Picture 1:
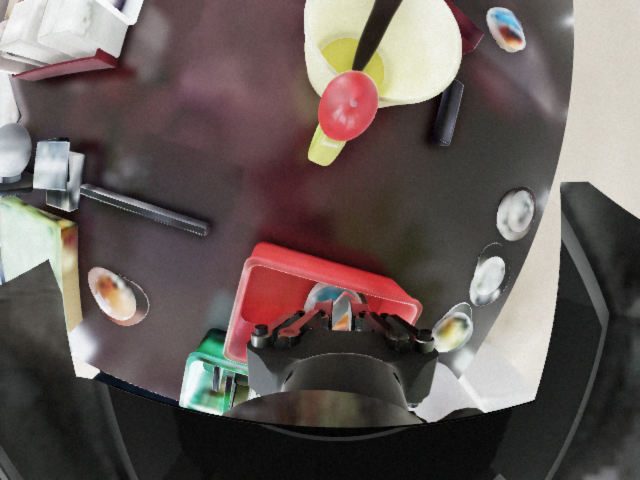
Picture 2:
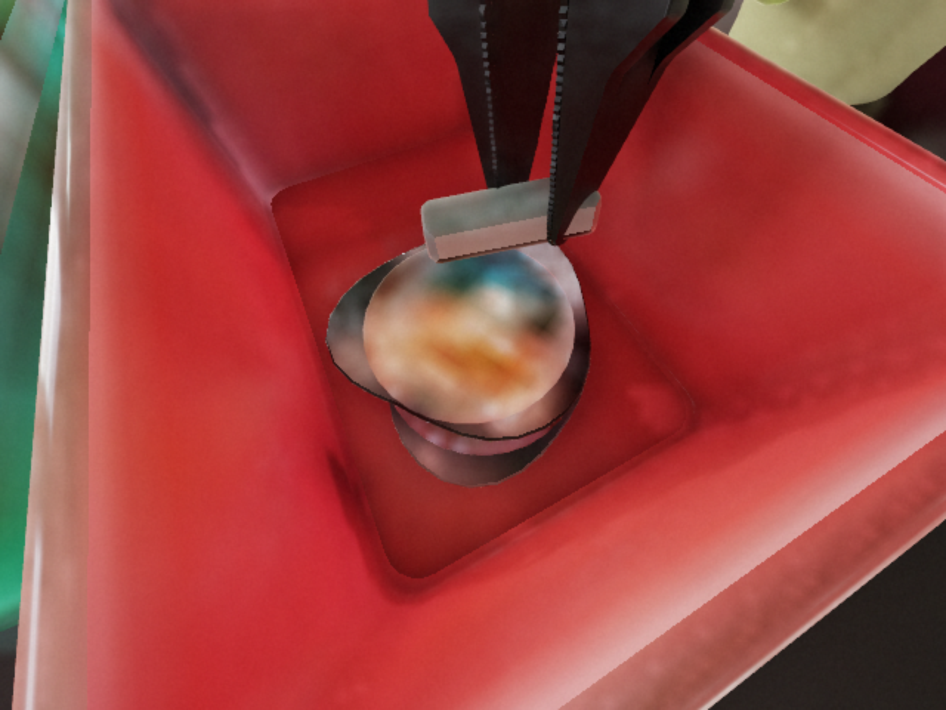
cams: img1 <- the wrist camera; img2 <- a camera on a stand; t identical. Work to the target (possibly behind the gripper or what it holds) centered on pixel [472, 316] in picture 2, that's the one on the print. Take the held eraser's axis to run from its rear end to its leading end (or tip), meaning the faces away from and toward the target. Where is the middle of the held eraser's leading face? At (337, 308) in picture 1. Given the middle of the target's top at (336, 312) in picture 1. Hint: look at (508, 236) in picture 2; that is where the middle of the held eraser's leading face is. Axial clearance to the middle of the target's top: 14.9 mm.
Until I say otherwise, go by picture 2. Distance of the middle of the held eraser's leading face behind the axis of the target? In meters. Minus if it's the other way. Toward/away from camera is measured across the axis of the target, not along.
0.0121

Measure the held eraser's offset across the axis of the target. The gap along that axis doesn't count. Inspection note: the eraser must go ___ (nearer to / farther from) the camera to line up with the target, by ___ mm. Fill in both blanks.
Nearer to, 12.1 mm

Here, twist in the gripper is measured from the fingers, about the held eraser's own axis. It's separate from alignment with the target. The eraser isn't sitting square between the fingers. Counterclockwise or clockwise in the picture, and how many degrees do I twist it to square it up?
Counterclockwise, 35°

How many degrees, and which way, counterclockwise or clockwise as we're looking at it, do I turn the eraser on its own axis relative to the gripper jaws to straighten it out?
35 degrees counterclockwise

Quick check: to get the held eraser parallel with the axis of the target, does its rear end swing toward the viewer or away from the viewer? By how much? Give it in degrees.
Toward, 12°

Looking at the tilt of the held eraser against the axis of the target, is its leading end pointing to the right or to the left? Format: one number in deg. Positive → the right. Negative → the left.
6

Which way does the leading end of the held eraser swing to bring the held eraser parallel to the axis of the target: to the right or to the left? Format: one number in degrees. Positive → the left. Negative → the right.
6

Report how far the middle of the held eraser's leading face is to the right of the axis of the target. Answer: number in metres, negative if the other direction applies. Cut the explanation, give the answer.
0.0075

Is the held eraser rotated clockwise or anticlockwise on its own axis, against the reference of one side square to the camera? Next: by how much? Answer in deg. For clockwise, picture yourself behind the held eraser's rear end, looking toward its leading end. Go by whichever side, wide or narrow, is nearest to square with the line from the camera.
Anticlockwise, 13°
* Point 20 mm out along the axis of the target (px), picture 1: (340, 324)
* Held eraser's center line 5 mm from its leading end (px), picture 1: (337, 310)
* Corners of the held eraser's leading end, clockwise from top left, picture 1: (344, 289), (356, 297), (331, 326), (320, 318)
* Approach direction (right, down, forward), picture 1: [-0.13, -0.29, 0.95]
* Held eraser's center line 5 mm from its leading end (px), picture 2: (508, 215)
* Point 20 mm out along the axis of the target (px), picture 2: (470, 262)
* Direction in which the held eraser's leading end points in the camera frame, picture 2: [0.11, 0.60, 0.79]
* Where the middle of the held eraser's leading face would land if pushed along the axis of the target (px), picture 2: (503, 279)
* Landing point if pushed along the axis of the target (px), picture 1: (334, 300)
